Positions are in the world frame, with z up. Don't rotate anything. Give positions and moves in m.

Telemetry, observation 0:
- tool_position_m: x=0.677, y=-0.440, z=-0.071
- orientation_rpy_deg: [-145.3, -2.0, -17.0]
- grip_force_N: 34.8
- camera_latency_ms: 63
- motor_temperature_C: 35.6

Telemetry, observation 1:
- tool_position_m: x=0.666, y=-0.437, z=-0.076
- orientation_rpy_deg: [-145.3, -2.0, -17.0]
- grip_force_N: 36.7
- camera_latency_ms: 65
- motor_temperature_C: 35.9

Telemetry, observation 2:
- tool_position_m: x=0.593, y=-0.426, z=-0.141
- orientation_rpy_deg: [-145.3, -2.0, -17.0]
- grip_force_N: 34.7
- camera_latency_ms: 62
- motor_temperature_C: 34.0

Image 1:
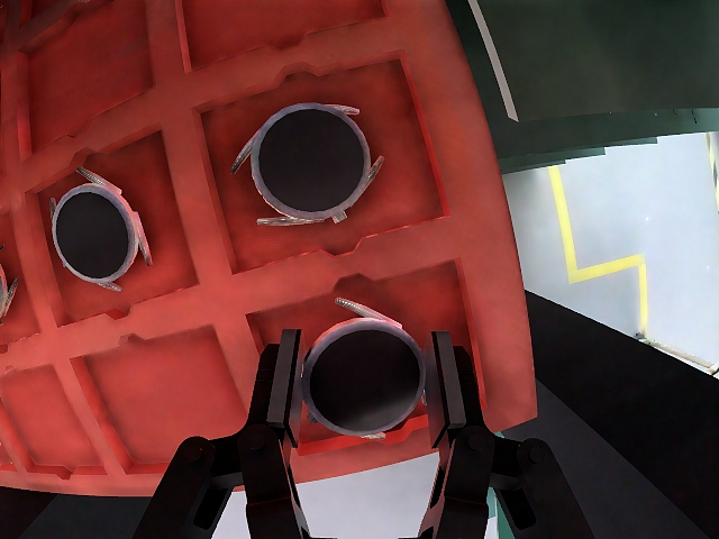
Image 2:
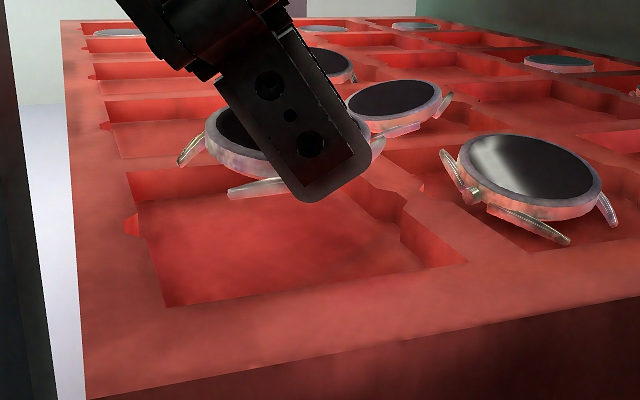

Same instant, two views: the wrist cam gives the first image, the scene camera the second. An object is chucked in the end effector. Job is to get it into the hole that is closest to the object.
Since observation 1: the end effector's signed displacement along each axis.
x=-0.073, y=0.011, z=-0.065

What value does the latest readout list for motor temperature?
34.0 C

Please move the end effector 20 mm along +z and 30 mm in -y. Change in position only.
x=0.000, y=-0.030, z=0.020
